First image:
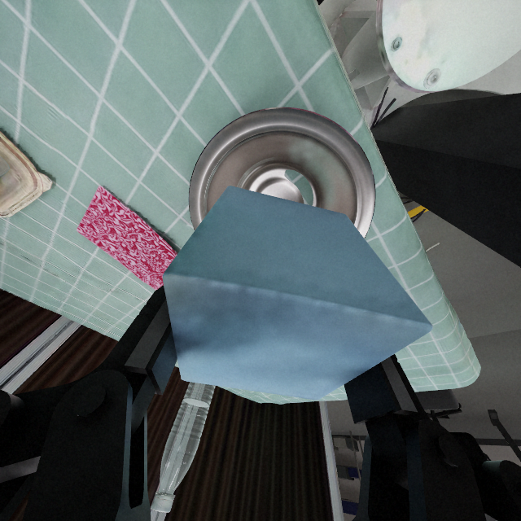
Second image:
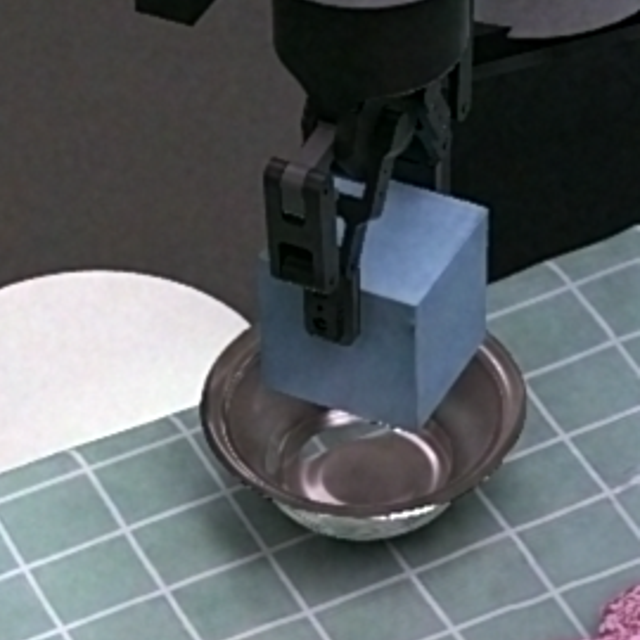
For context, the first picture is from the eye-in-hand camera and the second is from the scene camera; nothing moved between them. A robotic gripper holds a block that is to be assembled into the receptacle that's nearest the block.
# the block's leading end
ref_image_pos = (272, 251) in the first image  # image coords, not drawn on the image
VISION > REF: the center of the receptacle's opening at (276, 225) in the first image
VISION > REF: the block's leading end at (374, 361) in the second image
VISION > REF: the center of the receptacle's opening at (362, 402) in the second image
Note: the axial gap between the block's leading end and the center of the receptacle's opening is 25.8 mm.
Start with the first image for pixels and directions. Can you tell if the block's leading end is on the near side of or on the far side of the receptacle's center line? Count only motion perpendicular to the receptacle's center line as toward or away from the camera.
far side
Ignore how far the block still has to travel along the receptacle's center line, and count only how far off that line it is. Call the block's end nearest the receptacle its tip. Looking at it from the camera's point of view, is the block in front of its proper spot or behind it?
behind
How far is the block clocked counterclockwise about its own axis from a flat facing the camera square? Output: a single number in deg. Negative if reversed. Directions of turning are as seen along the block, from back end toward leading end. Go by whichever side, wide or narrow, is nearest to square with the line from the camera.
-14.5
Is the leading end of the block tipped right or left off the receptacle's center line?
left
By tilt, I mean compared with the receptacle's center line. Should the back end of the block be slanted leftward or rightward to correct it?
It should be slanted leftward.
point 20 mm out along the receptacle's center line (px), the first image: (274, 239)
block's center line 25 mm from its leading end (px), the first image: (272, 277)
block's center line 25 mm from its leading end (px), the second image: (374, 315)
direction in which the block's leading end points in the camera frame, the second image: [0.08, 0.72, 0.69]
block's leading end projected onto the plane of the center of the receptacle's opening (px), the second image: (375, 406)
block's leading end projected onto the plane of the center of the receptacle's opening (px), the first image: (274, 232)
